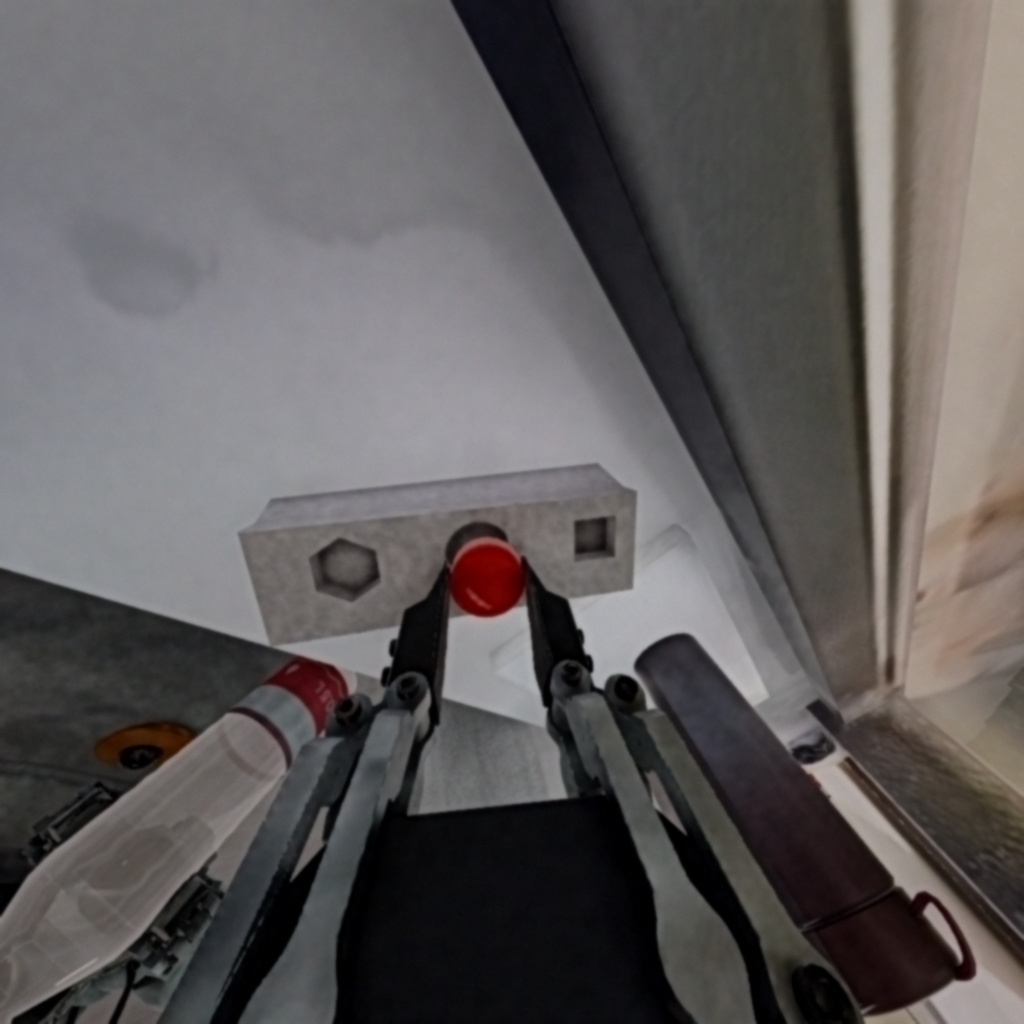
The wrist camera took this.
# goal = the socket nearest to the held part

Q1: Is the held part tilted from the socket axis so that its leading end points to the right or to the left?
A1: Right
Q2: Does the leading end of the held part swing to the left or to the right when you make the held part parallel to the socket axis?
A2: Left
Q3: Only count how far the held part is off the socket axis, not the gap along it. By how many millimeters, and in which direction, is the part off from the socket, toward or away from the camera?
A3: 3.0 mm away from the camera
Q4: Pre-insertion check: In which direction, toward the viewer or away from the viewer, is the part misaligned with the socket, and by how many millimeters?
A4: Away from the viewer, 3.0 mm
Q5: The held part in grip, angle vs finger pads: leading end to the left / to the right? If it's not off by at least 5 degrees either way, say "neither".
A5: neither
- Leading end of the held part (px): (486, 569)
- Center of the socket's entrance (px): (478, 553)
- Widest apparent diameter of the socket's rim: 68 px
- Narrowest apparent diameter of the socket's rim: 62 px
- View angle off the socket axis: 22 degrees
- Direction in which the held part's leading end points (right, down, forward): [-0.10, -0.24, 0.97]
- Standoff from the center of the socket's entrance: 13.4 mm
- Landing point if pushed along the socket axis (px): (483, 558)
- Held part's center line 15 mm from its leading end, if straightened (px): (491, 583)
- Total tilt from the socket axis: 6 degrees
